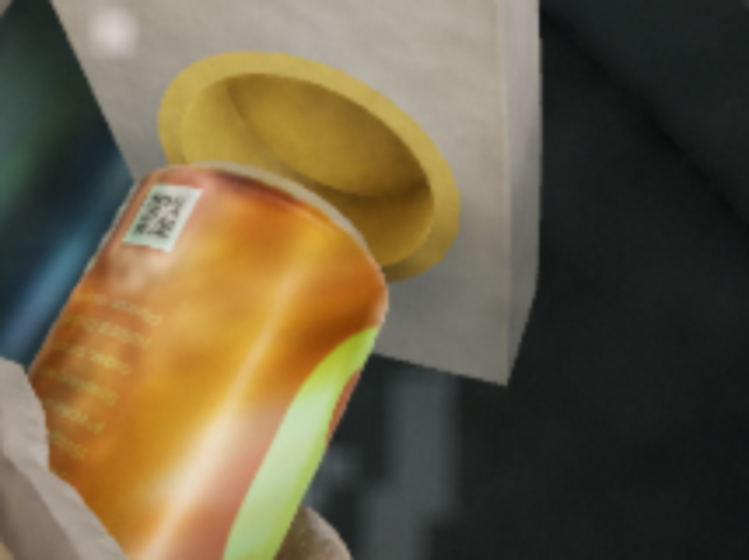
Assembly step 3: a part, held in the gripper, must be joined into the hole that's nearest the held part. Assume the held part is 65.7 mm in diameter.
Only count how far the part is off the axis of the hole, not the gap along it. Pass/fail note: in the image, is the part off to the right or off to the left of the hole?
Off to the left

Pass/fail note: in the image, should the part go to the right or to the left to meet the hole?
To the right

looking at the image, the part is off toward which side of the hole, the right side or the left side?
the left side

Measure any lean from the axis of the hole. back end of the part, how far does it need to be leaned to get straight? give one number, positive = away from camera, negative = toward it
-11°

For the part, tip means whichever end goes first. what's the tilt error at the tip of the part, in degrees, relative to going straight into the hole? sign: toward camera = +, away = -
+11°
